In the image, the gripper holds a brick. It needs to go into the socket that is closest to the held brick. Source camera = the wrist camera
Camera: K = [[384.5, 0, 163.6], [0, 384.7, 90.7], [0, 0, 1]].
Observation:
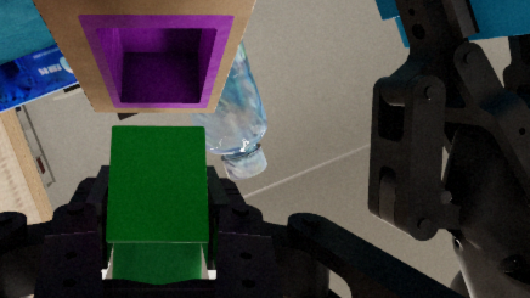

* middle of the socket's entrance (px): (158, 73)
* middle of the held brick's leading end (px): (157, 146)
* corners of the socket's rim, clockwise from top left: (95, 27), (217, 28), (199, 103), (120, 102)
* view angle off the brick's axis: 77 degrees
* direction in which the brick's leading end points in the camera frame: [0.00, -0.93, 0.36]
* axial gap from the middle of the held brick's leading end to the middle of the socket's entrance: 23.1 mm
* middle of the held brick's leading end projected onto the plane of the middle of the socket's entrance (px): (158, 93)

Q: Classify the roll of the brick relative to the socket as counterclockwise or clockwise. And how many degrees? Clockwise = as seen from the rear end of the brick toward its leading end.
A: 2 degrees clockwise

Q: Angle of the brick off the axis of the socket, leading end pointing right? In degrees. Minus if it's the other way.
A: 0

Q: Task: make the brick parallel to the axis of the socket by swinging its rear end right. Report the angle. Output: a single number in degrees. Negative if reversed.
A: 0

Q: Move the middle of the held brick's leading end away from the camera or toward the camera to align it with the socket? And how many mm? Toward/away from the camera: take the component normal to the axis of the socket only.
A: 20.5 mm toward

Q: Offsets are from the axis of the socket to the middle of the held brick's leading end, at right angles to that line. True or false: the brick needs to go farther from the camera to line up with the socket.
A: False
